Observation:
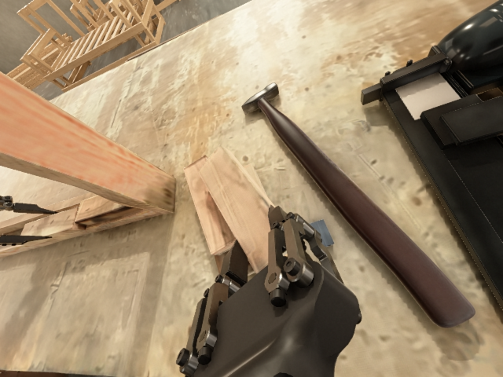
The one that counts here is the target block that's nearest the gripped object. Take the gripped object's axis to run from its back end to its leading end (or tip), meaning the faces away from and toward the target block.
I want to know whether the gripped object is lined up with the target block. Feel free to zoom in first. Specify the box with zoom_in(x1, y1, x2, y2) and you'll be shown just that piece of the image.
zoom_in(160, 130, 370, 340)
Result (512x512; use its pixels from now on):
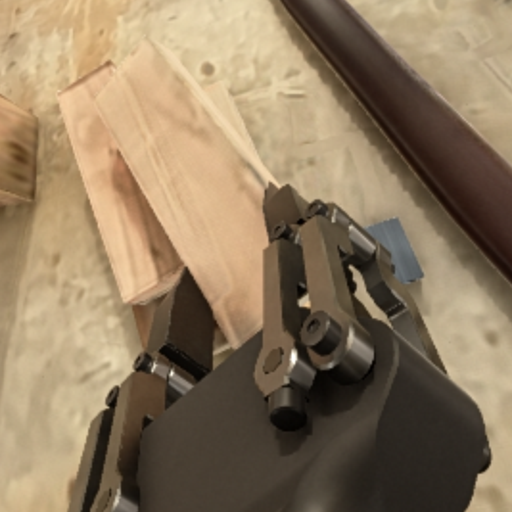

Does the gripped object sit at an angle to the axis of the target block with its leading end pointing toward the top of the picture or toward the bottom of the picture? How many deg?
Up, 7 degrees

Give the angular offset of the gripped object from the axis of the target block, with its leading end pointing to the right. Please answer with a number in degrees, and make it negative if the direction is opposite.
14

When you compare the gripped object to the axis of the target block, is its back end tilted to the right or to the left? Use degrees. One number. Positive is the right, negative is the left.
-14

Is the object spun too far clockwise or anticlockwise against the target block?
anticlockwise

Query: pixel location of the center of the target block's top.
(230, 195)

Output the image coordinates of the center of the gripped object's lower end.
(208, 173)

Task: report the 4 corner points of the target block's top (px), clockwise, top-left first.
(160, 110), (221, 79), (327, 313), (241, 349)

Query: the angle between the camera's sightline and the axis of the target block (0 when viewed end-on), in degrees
23 degrees

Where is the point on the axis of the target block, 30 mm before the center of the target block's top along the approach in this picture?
(213, 180)

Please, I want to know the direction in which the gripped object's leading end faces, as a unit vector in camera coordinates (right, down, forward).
[0.52, 0.24, 0.82]

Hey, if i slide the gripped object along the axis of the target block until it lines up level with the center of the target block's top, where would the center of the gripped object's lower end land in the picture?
(228, 192)
